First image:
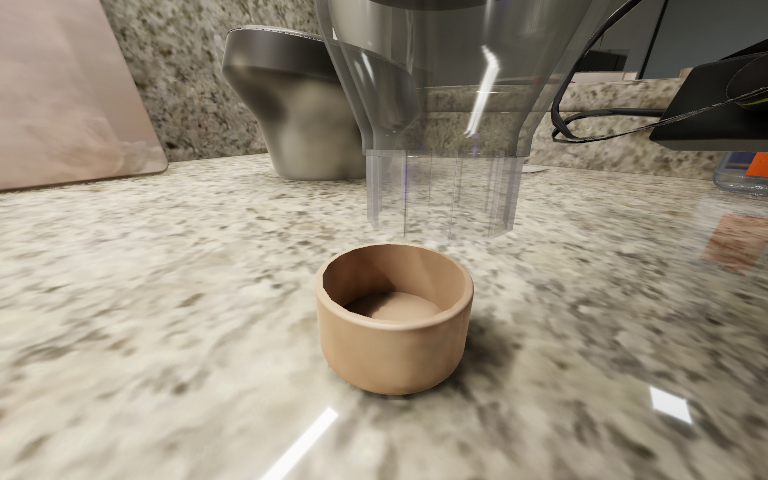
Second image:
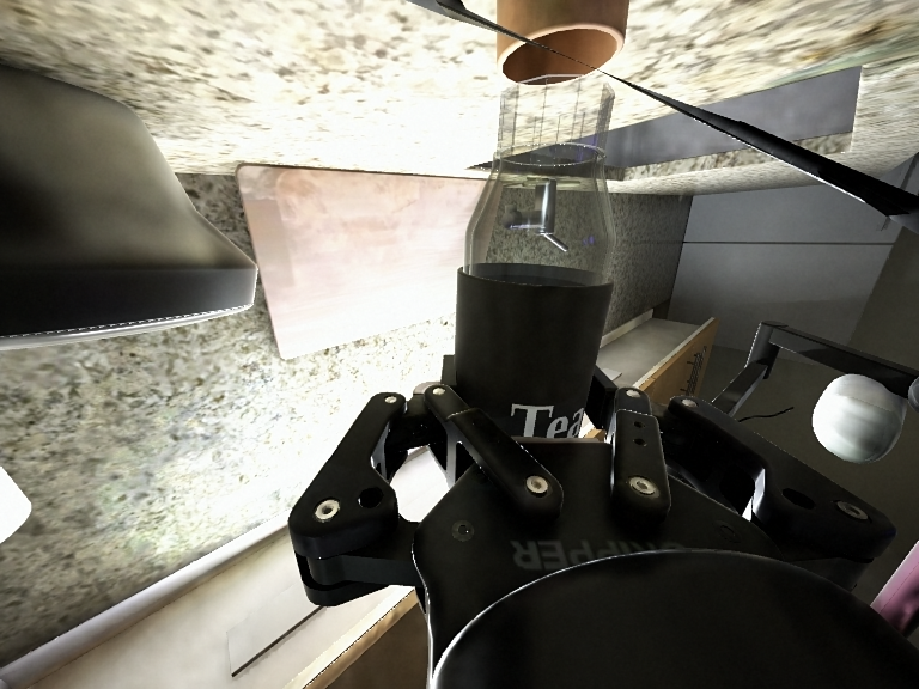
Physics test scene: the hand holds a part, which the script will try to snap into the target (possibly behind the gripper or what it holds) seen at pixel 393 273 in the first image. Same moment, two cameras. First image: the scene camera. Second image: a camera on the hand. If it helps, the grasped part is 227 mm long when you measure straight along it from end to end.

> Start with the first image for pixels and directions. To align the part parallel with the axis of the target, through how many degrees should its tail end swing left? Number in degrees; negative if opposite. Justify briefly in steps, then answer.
Leading end at [436, 219]
30 mm back along its center line: [444, 106]
If it were straight, that would be at [447, 105]
The difference has a component of 2.5 px left
At about 4.04 px/mm, that's 2.5 / 4.04 = 0.6 mm
Its tail end leans asin(0.6 / 30) = 1° that way, so its leading end points right
Answer: -1
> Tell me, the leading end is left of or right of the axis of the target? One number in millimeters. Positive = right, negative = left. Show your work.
Leading end at [436, 219], target at [393, 273]
Gap along the axis ≈ 15.8 mm
Pushed straight in, it lands at [432, 266]
Its miss has a component of 38.2 px right
Scale that way ≈ 3.27 px/mm
Offset = 38.2 / 3.27 = 11.7 mm
Answer: 11.7
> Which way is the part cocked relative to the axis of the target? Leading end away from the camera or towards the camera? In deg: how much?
Towards, 5°
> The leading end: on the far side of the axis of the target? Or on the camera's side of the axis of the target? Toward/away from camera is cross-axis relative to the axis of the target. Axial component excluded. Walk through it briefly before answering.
The first image: leading end at [436, 219], target at [393, 273]
The second image: leading end at [554, 99], target at [556, 61]
Let g be the gap along the axis, d the offset away from the first image's camera, and s the offset to the right in the first image
s ≈ 11.7 mm
In the first image it looks 16.2 mm out along the axis: 0.86 g + 0.51 d - 0.04 s = 16.2
In the second image it looks 0.0 mm across the axis (right is positive): -0.89 d + 0.46 s = 0.0
Solving: g = 15.8 mm, d = 6.0 mm
Answer: Far side
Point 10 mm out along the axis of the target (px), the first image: [394, 243]
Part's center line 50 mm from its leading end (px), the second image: [536, 241]
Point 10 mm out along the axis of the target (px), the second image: [555, 93]
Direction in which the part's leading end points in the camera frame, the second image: [0.04, -0.93, -0.38]
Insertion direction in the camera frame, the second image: [-0.05, -0.93, -0.37]
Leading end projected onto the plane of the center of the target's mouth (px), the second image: [557, 43]
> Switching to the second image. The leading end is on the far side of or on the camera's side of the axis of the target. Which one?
Camera's side
